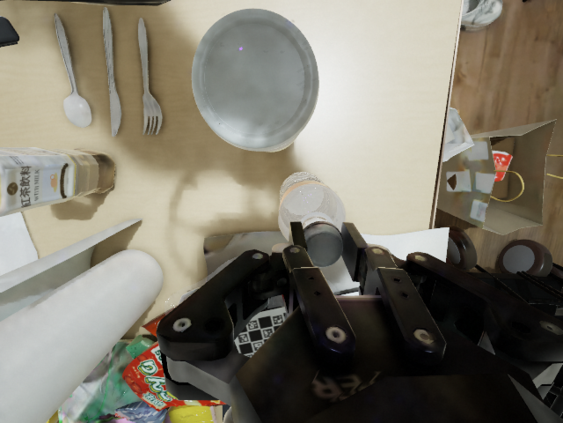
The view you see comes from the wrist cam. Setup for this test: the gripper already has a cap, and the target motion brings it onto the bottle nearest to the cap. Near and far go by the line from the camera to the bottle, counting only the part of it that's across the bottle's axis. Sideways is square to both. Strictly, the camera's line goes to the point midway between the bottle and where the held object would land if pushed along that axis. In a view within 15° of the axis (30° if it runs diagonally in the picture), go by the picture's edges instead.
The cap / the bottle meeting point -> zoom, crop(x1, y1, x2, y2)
crop(280, 170, 390, 280)
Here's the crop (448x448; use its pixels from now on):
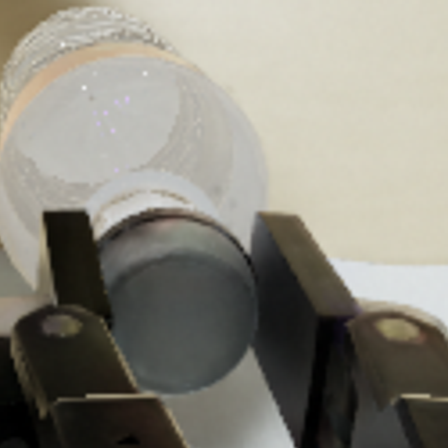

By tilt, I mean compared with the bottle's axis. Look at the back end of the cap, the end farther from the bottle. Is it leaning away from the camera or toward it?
Away

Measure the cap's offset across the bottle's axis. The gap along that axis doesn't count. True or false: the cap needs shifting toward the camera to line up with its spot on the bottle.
False

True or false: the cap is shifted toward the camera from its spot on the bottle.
True

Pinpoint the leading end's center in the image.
(164, 292)

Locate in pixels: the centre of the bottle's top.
(153, 261)

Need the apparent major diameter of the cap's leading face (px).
181 px

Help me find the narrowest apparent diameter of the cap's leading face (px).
164 px

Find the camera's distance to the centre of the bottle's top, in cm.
20.5 cm

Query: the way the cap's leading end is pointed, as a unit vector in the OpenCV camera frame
[-0.02, -0.32, 0.95]

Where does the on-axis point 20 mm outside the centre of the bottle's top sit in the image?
(168, 296)

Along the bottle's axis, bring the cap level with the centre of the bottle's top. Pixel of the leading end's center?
(143, 238)

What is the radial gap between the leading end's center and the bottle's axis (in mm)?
5.1 mm
